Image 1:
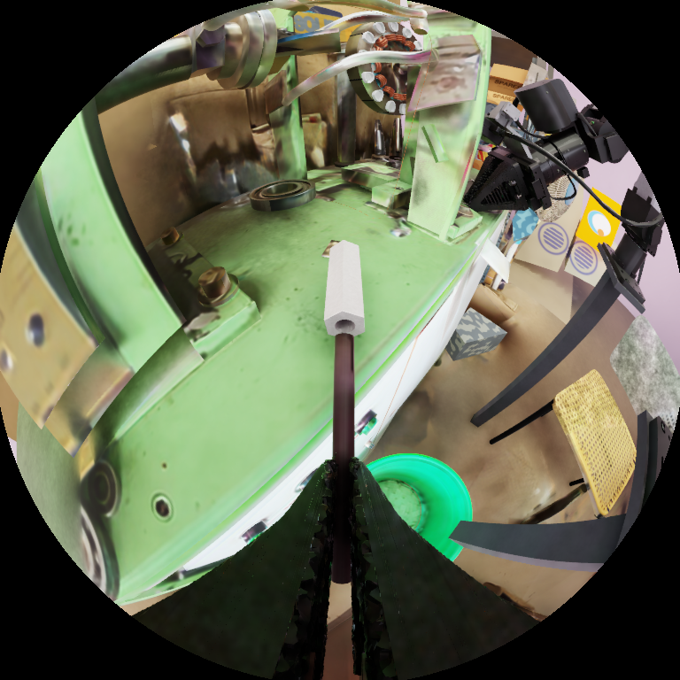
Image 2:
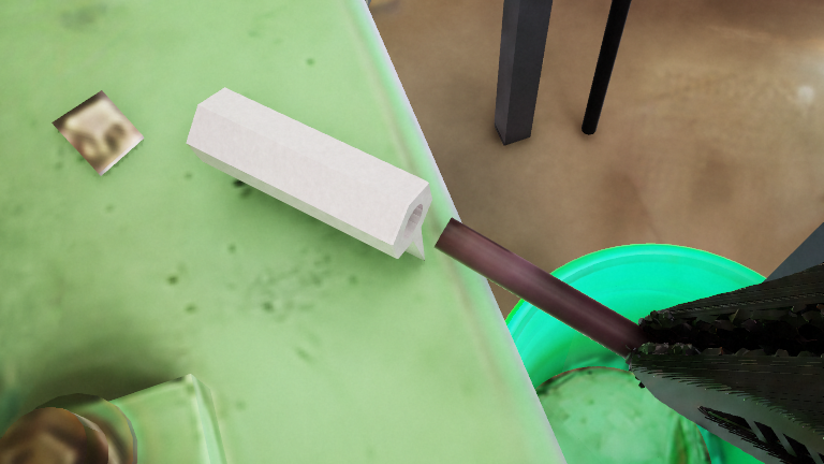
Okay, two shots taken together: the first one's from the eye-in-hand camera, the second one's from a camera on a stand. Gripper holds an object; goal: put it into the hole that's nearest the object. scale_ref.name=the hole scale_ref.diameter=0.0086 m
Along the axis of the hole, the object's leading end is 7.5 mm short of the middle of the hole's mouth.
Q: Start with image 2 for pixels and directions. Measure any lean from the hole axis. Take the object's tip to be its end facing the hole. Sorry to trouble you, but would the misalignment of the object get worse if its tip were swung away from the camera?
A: No

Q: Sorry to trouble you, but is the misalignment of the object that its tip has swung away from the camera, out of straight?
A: No

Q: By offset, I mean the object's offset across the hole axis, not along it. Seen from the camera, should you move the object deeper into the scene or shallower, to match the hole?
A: Deeper

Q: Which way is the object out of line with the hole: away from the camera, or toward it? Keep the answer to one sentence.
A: It is out of line toward the camera.

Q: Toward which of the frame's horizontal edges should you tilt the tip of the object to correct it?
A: Toward the bottom edge
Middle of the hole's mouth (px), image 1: [345, 326]
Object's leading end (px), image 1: [344, 337]
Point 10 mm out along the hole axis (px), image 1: [344, 345]
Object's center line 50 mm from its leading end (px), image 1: [343, 471]
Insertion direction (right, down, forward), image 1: [0.02, -0.80, 0.60]
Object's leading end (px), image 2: [442, 232]
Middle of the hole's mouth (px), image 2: [413, 221]
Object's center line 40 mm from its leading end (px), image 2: [606, 327]
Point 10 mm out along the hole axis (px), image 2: [453, 240]
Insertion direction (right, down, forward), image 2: [-0.87, -0.42, 0.26]
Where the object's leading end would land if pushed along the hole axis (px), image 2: [412, 217]
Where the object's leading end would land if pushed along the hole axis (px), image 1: [344, 322]

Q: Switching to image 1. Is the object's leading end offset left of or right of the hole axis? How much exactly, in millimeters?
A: Left, 0.3 mm
